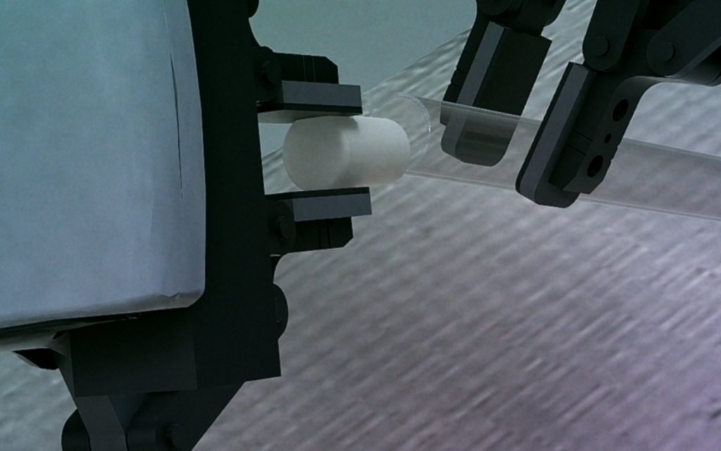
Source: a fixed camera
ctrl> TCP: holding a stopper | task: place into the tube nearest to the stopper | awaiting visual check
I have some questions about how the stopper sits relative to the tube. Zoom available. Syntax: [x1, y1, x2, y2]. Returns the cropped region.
[300, 60, 470, 230]
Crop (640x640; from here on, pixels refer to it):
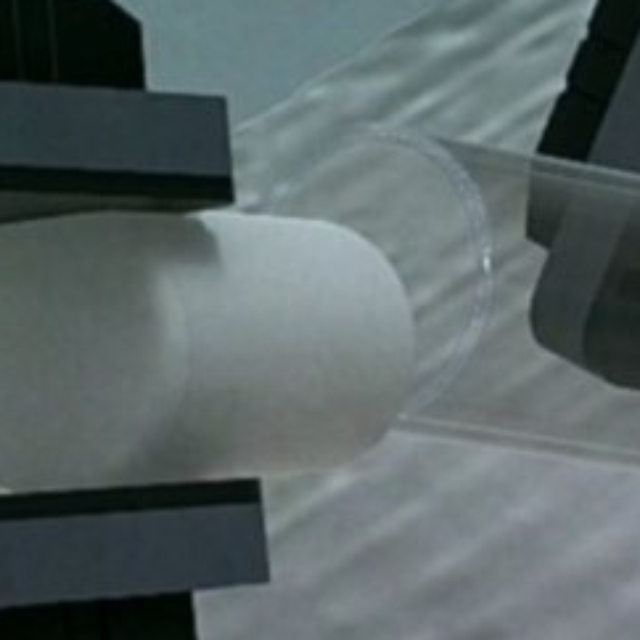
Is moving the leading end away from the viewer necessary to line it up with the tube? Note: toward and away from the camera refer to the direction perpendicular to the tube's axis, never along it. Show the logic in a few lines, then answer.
Leading end at (320, 345), tube at (361, 275)
Gap along the axis ≈ 6.2 mm
Pushed straight in, it lands at (374, 354)
Its miss has a component of 25.6 px toward the viewer
Scale that way ≈ 12.42 px/mm
Offset = 25.6 / 12.42 = 2.1 mm
Answer: Yes
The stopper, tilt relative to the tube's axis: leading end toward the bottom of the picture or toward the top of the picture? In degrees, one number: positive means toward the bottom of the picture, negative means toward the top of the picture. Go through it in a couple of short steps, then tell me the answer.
Leading end at (320, 345)
30 mm back along its center line: (49, 351)
If it were straight, that would be at (45, 299)
The difference has a component of 50.6 px toward the bottom of the picture
At about 16.05 px/mm, that's 50.6 / 16.05 = 3.2 mm
Its rear end leans asin(3.2 / 30) = 6° that way, so its leading end points toward the top of the picture
Answer: -6
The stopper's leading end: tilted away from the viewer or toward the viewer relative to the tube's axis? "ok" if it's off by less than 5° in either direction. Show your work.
If it were straight, the stopper would be seen about 35° from end-on
It's seen about 34° from end-on
Its rear end leans 35 - 34 = 1° toward the viewer, so its leading end points away from the viewer
Answer: ok
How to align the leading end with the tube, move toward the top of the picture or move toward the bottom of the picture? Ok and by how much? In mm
5.0 mm up
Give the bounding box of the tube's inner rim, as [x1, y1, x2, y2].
[252, 142, 471, 407]
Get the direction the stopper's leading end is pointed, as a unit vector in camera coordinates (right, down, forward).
[0.57, -0.04, 0.82]
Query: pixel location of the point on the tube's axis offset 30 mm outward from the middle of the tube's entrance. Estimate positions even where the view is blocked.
(92, 226)
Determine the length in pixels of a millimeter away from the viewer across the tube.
12.4
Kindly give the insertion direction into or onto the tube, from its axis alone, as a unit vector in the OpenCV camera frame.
[0.58, 0.07, 0.81]
